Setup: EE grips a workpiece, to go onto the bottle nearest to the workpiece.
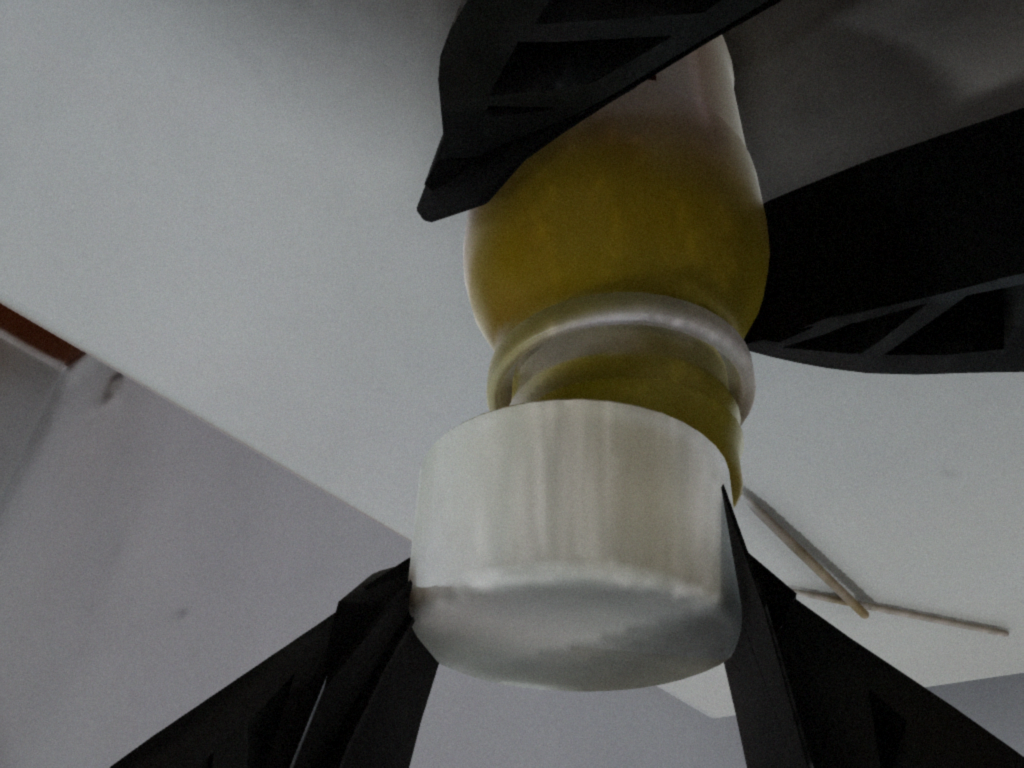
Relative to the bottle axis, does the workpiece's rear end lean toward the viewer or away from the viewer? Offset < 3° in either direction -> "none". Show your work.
If it were straight, the workpiece would be seen about 59° from end-on
It's seen about 61° from end-on
Its rear end leans 61 - 59 = 2° away from the viewer, so its leading end points toward the viewer
Final answer: none
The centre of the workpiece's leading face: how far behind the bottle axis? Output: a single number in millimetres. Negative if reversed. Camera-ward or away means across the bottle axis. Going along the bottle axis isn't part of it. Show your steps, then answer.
Leading end at (572, 485), bottle at (629, 504)
Gap along the axis ≈ 2.0 mm
Pushed straight on, it lands at (572, 469)
Its miss has a component of 36.2 px toward the viewer
Scale that way ≈ 4.77 px/mm
Offset = 36.2 / 4.77 = 7.6 mm
Final answer: -7.6
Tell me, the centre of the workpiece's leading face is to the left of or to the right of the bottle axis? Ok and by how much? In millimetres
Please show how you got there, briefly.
Leading end at (572, 485), bottle at (629, 504)
Gap along the axis ≈ 2.0 mm
Pushed straight on, it lands at (572, 469)
Its miss has a component of 55.7 px to the left
Scale that way ≈ 9.34 px/mm
Offset = 55.7 / 9.34 = 6.0 mm
Final answer: left, 6.0 mm
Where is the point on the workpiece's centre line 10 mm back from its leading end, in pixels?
(572, 577)
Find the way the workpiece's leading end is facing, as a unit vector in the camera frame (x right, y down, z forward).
[0.04, -0.80, 0.59]
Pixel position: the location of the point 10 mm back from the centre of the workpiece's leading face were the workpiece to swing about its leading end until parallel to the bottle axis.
(572, 576)
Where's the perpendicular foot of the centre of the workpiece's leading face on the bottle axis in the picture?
(629, 520)
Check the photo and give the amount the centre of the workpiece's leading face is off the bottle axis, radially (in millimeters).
9.6 mm
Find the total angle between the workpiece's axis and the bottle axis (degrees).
1°
